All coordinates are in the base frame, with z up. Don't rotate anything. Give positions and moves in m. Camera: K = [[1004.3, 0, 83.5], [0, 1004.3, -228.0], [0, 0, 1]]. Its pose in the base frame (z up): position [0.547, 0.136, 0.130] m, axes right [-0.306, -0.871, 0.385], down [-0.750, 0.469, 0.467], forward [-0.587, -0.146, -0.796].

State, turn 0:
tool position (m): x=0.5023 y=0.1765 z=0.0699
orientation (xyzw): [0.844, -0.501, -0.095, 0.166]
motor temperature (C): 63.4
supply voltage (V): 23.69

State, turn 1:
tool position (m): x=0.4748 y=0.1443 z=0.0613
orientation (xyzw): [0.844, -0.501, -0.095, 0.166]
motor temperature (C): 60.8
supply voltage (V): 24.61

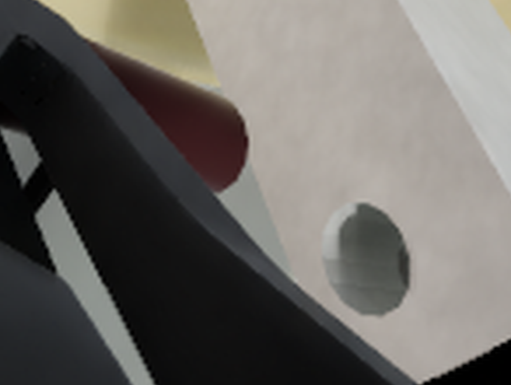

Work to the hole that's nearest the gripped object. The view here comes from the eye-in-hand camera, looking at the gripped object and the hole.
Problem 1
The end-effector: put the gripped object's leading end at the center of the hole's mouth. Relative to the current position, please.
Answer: x=-0.0344 y=-0.0117 z=0.0038
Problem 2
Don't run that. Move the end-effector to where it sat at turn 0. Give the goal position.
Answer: x=0.5023 y=0.1765 z=0.0699
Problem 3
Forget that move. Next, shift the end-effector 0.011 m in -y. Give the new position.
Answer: x=0.4748 y=0.1333 z=0.0613
